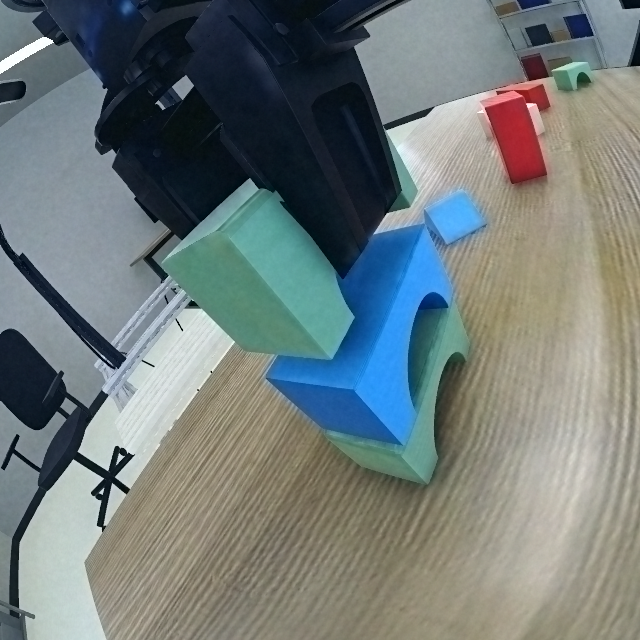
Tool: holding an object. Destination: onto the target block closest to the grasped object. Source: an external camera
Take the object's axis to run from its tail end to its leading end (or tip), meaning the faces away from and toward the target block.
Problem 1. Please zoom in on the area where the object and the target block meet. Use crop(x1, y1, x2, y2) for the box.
crop(220, 110, 520, 410)
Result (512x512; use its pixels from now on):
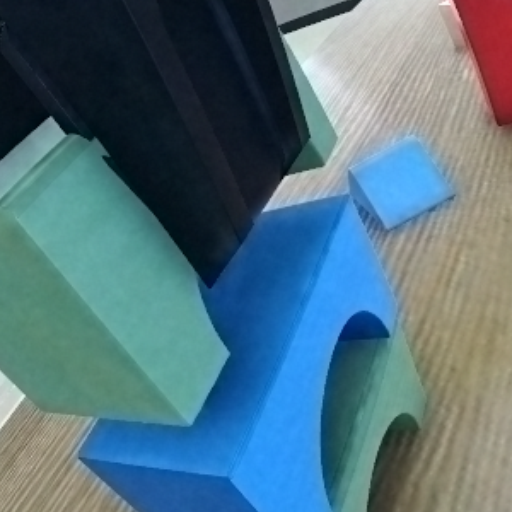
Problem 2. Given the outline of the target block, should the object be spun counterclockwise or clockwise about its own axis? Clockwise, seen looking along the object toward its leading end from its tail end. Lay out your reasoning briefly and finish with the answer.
Across its leading end, its midline runs from (105, 421) to (271, 157)
Matched to the target block, that would run from (110, 421) to (266, 158)
So it's rolled about 2° clockwise
Answer: counterclockwise
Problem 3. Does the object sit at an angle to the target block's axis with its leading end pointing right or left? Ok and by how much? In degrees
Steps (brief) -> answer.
Leading end at (205, 260)
10 mm back along its center line: (170, 210)
If it were straight, that would be at (171, 209)
The difference has a component of 1.0 px left
At about 6.85 px/mm, that's 1.0 / 6.85 = 0.1 mm
Its tail end leans asin(0.1 / 10) = 1° that way, so its leading end points right
Answer: right, 1°
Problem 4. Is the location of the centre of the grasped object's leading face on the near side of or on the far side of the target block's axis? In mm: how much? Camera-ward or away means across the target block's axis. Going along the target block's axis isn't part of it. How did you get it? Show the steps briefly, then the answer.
Leading end at (205, 260), target block at (224, 309)
Gap along the axis ≈ 8.6 mm
Pushed straight on, it lands at (232, 300)
Its miss has a component of 3.7 px to the far side
Scale that way ≈ 3.19 px/mm
Offset = 3.7 / 3.19 = 1.2 mm
Answer: far side, 1.2 mm
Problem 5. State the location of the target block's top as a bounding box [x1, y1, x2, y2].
[71, 188, 350, 478]
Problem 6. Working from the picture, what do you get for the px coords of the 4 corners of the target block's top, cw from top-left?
(220, 219), (350, 188), (230, 478), (71, 457)
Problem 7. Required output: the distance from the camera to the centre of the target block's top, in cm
8.8 cm
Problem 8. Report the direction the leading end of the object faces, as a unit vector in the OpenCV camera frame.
[0.54, 0.66, 0.53]
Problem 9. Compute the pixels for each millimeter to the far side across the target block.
3.2
